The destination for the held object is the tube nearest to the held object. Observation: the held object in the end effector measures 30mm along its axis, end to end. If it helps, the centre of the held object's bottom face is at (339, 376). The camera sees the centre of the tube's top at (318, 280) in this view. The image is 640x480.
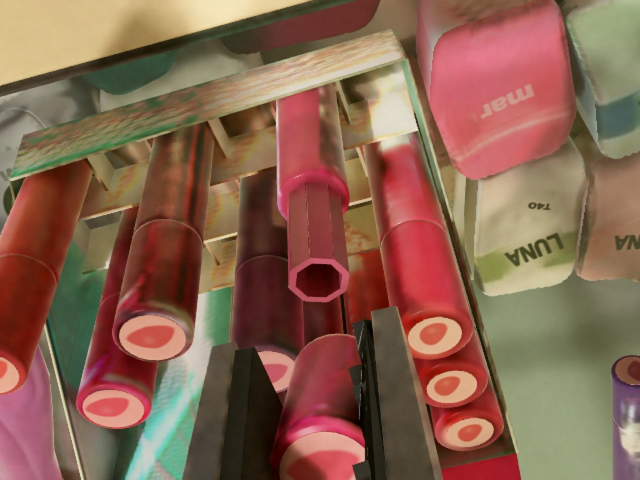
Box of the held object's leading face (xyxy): [292, 332, 386, 417]
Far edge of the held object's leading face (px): (340, 417)
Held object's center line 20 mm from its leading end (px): (332, 435)
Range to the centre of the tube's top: 15.6 cm
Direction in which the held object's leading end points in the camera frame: [0.08, -0.29, 0.95]
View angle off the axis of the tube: 43 deg

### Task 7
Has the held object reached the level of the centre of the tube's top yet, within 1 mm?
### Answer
No
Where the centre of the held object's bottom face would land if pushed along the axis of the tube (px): (331, 281)
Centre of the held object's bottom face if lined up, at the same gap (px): (325, 375)

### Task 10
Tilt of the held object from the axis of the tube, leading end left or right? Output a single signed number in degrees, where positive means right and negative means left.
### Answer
6

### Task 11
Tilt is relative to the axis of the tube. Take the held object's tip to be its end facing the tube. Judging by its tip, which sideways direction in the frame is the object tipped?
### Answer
Right

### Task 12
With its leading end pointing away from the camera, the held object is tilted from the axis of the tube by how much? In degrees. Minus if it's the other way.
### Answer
23

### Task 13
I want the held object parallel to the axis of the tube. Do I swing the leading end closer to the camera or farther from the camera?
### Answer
Closer
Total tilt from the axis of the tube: 24 deg
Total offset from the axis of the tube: 3 mm
